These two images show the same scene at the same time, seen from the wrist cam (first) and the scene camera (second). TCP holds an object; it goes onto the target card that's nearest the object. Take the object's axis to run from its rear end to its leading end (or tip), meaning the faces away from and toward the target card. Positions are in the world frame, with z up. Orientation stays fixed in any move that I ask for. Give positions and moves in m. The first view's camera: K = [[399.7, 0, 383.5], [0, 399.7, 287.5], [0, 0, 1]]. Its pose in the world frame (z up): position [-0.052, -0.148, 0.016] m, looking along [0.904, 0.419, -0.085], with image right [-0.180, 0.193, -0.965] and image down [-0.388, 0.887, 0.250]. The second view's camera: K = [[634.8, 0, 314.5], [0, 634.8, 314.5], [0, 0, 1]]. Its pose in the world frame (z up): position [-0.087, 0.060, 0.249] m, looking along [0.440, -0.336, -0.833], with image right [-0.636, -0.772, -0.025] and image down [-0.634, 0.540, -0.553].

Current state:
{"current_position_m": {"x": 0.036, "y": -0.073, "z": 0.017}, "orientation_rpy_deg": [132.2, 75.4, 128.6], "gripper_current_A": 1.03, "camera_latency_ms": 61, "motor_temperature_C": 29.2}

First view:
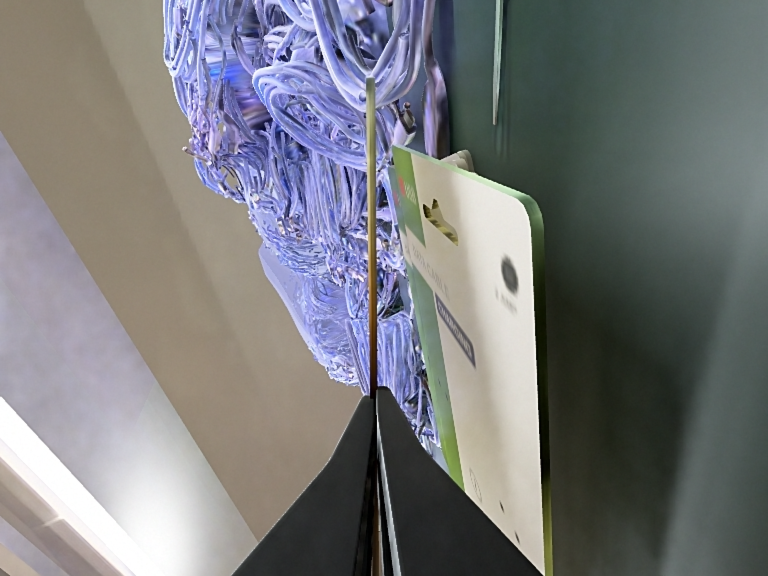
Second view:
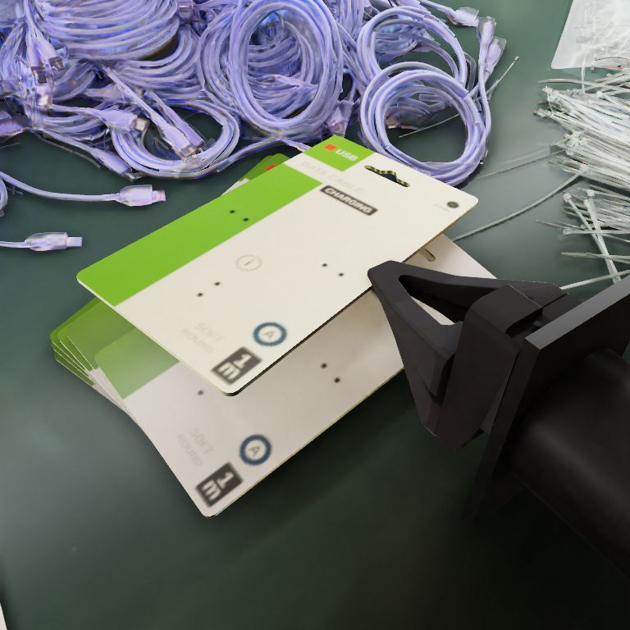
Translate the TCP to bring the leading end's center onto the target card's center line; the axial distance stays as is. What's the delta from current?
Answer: {"x": -0.026, "y": 0.017, "z": 0.000}

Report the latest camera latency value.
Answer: 61 ms
